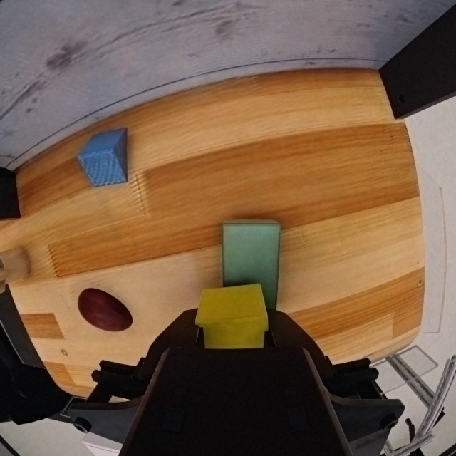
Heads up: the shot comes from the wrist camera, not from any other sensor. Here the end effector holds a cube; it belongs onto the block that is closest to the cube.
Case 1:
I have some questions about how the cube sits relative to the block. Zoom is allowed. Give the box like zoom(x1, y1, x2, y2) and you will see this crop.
zoom(110, 220, 340, 450)
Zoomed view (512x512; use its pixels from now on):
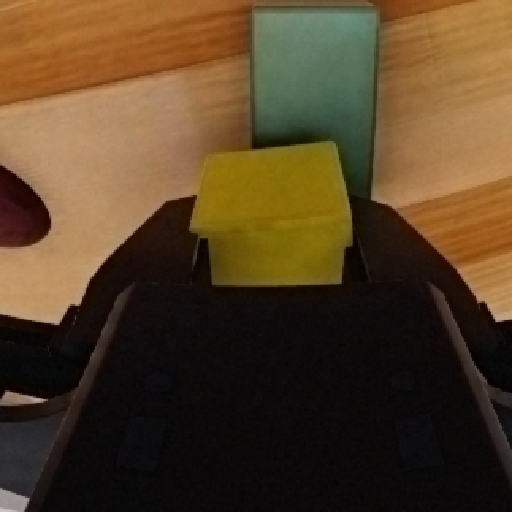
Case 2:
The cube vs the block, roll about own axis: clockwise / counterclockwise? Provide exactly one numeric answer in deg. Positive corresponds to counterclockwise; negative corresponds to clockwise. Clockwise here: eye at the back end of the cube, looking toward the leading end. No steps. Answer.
7
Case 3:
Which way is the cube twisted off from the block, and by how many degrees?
Counterclockwise, 7°
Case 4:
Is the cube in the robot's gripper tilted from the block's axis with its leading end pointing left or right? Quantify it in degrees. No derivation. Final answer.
0 degrees
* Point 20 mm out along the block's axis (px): (320,170)
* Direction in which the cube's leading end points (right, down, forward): [0.02, -0.25, 0.97]
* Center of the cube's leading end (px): (278,199)
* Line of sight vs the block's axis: 20 degrees
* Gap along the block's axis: 0.43 cm
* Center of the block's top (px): (314,136)
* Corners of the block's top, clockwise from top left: (249,6), (381,6), (368,244), (251,245)
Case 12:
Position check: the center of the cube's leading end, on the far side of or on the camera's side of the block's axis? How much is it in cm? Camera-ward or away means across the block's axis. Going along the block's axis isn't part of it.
1.38 cm to the far side
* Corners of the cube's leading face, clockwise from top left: (205,151), (334,137), (343,239), (227,251)
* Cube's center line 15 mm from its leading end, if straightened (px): (277,231)
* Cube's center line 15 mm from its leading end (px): (278,239)
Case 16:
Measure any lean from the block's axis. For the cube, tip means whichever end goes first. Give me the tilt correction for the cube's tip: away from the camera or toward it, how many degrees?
Away from the camera, 8°
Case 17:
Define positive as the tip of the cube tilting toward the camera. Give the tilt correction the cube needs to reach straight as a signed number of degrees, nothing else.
-8
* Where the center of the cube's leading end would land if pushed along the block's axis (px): (278,191)
